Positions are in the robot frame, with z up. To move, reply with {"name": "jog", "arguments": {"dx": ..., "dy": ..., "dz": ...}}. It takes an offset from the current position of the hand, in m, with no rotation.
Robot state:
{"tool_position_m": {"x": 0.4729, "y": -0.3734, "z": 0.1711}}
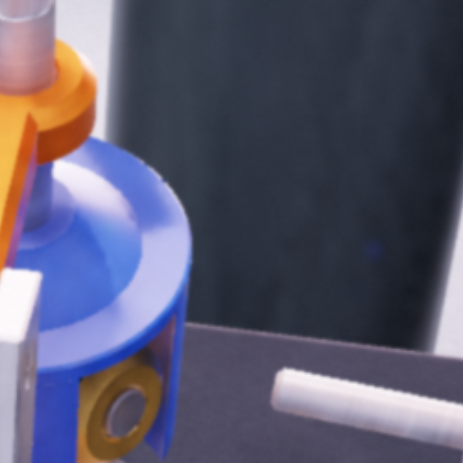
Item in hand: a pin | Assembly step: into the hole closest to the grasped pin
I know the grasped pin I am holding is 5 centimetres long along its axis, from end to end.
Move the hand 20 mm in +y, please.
{"name": "jog", "arguments": {"dx": 0.0000, "dy": 0.0200, "dz": 0.0000}}
